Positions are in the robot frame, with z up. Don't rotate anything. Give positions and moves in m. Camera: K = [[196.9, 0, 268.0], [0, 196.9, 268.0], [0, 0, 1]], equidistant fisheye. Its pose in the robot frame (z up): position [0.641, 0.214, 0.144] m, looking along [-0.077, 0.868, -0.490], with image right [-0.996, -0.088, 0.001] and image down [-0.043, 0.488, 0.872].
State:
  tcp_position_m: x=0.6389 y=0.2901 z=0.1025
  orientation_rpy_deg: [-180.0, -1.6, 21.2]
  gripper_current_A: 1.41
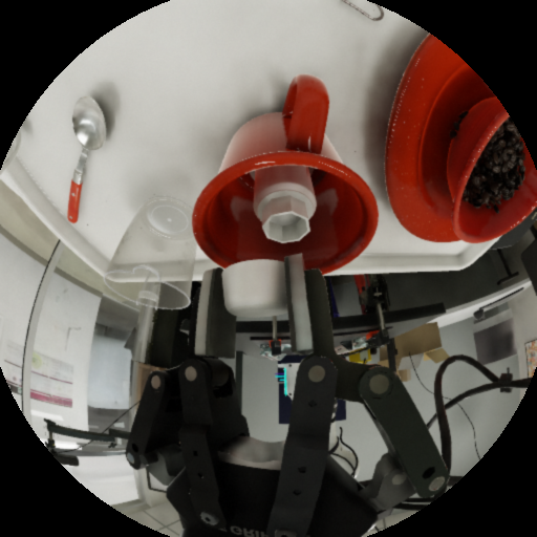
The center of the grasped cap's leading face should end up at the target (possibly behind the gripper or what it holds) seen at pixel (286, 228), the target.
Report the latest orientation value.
[-180.0, -1.6, 21.2]

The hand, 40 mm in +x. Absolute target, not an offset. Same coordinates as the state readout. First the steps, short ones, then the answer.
Now at x=0.6389 y=0.2901 z=0.1025
Move by x=0.0400 y=0.0000 z=0.0000
x: 0.6389 + 0.0400 = 0.6789
y: 0.2901 + 0.0000 = 0.2901
z: 0.1025 + 0.0000 = 0.1025
Answer: x=0.6789 y=0.2901 z=0.1025
